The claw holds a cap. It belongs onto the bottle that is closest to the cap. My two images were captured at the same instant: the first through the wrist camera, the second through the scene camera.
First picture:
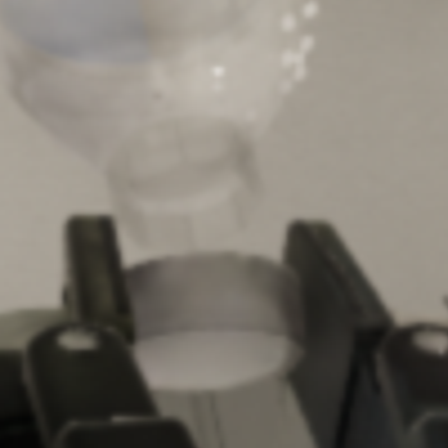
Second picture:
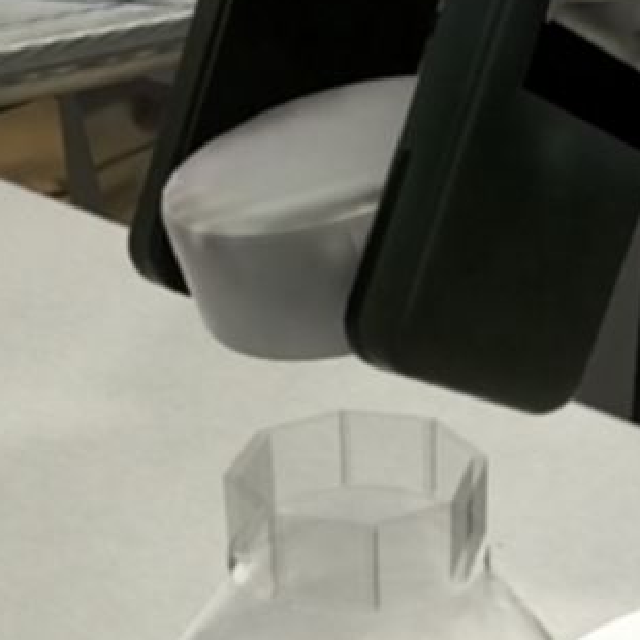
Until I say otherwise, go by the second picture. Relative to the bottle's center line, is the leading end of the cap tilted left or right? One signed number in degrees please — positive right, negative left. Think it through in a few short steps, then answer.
Leading end at (366, 275)
10 mm back along its center line: (334, 169)
If it were straight, that would be at (363, 161)
The difference has a component of 28.8 px left
At about 11.99 px/mm, that's 28.8 / 11.99 = 2.4 mm
Its back end leans asin(2.4 / 10) = 14° that way, so its leading end points right
Answer: 14
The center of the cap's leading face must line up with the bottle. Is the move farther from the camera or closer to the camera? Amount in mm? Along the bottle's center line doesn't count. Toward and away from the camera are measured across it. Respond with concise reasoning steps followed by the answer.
The second picture: leading end at (366, 275), bottle at (356, 466)
The first picture: leading end at (200, 287), bottle at (190, 209)
Let g be the gap along the axis, d the offset away from the second picture's camera, and s the offset to the right in the second picture
s ≈ 1.3 mm
In the second picture it looks 16.6 mm out along the axis: 0.88 g + 0.47 d = 16.6
In the first picture it looks 11.5 mm out along the axis: 0.8 g - 0.49 d - 0.36 s = 11.5
Solving: g = 17.0 mm, d = 3.4 mm
Answer: Closer, 3.4 mm
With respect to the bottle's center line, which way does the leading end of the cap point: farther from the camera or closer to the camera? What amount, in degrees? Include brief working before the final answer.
If it were straight, the cap would be seen about 69° from end-on
It's seen about 65° from end-on
Its back end leans 69 - 65 = 4° closer to the camera, so its leading end points farther from the camera
Answer: Farther, 4°
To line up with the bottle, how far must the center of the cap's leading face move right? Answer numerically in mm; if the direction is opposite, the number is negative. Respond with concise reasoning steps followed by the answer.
Leading end at (366, 275), bottle at (356, 466)
Gap along the axis ≈ 17.0 mm
Pushed straight on, it lands at (370, 449)
Its miss has a component of 14.4 px right
Scale that way ≈ 10.83 px/mm
Offset = 14.4 / 10.83 = 1.3 mm
Answer: -1.3
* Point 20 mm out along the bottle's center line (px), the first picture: (212, 314)
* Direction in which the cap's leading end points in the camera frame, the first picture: [0.03, -0.86, 0.51]
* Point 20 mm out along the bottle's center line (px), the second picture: (350, 256)
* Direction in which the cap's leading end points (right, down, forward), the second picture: [0.24, 0.77, 0.59]
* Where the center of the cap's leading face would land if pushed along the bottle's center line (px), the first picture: (182, 198)
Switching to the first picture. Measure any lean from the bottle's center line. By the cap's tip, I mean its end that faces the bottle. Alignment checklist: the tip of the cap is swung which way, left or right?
right
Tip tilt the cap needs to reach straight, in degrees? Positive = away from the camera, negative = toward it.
+12°
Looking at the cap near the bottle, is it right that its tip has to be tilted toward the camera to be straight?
No
